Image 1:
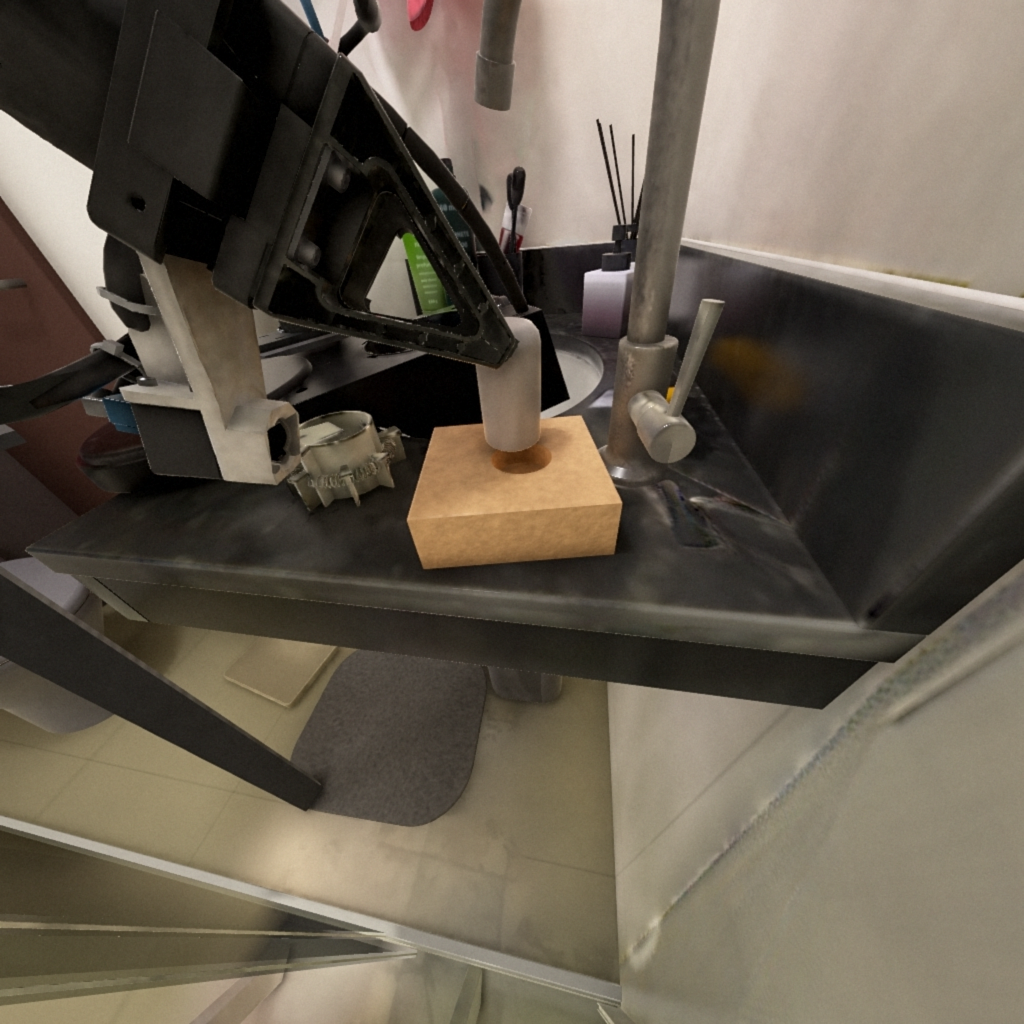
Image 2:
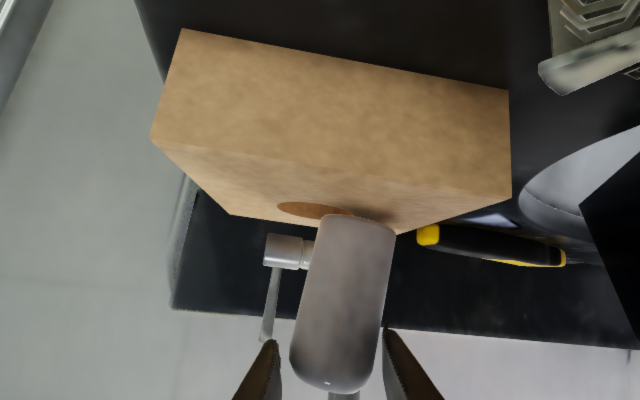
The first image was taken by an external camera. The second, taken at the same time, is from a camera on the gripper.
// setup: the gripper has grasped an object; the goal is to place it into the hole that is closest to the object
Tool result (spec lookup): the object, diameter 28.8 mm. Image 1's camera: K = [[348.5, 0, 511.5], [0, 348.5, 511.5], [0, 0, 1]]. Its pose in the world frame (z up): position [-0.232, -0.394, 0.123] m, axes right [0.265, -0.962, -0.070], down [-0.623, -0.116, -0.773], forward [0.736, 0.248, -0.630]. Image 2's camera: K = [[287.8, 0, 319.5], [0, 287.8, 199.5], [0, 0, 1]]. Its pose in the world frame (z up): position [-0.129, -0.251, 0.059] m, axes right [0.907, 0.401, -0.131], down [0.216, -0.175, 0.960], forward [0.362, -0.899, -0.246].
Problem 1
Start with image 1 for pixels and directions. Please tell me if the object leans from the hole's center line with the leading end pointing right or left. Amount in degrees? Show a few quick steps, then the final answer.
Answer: Leading end at [512, 436]
30 mm back along its center line: [509, 381]
If it were straight, that would be at [508, 378]
The difference has a component of 0.8 px right
At about 2.15 px/mm, that's 0.8 / 2.15 = 0.4 mm
Its rear end leans asin(0.4 / 30) = 1° that way, so its leading end points left
So: left, 1°
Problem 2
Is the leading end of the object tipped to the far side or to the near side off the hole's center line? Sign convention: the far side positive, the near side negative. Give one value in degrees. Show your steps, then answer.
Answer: Leading end at [512, 436]
30 mm back along its center line: [509, 381]
If it were straight, that would be at [508, 378]
The difference has a component of 2.3 px to the near side
At about 0.72 px/mm, that's 2.3 / 0.72 = 3.2 mm
Its rear end leans asin(3.2 / 30) = 6° that way, so its leading end points to the far side
So: 6
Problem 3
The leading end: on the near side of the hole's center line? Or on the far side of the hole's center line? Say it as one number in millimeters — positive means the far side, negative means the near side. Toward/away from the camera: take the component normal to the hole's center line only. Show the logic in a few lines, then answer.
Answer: Image 1: leading end at [512, 436], hole at [521, 457]
Image 2: leading end at [358, 224], hole at [314, 212]
Let g be the gap along the axis, d the offset away from image 1's camera, and s the offset to the right in image 1
s ≈ -3.6 mm
In image 1 it looks 10.8 mm out along the axis: 0.86 g + 0.5 d + 0.01 s = 10.8
In image 2 it looks 17.0 mm across the axis (right is positive): 1.0 d - 0.08 s = 17.0
Solving: g = 2.9 mm, d = 16.7 mm
So: 16.7
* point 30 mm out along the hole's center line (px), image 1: [517, 397]
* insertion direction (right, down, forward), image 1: [0.07, 0.77, 0.63]
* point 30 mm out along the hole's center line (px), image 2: [303, 292]
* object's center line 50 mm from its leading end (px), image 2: [328, 366]
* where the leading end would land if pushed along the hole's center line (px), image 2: [359, 217]
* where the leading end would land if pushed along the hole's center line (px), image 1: [513, 441]
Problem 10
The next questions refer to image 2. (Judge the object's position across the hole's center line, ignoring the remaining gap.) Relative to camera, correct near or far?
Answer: Far
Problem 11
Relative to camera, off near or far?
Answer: Near
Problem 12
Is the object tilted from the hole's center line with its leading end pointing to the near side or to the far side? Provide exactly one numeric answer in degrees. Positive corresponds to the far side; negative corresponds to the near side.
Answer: 0
